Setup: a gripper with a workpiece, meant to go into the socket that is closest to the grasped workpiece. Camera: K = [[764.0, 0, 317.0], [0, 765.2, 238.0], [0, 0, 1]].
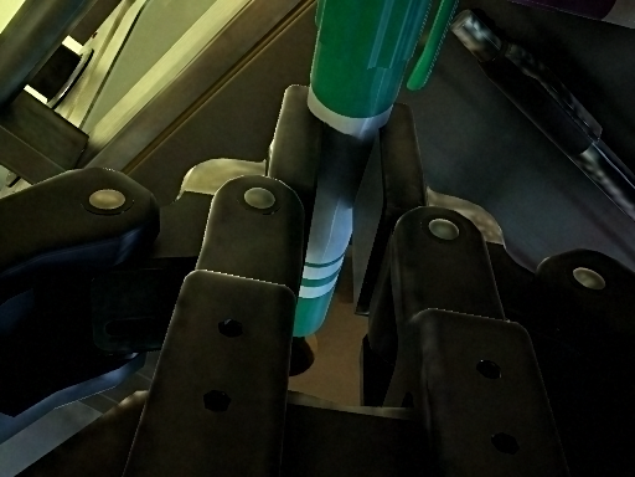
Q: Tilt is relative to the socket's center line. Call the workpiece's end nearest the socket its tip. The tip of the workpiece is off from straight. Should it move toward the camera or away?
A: away
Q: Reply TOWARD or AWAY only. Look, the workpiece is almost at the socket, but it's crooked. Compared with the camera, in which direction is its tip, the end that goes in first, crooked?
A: TOWARD
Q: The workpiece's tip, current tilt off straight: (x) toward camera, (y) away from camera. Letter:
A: x
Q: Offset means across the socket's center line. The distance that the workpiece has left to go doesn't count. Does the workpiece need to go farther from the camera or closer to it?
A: Closer to the camera, by 4 mm.
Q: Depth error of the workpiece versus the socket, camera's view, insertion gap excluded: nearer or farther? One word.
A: farther
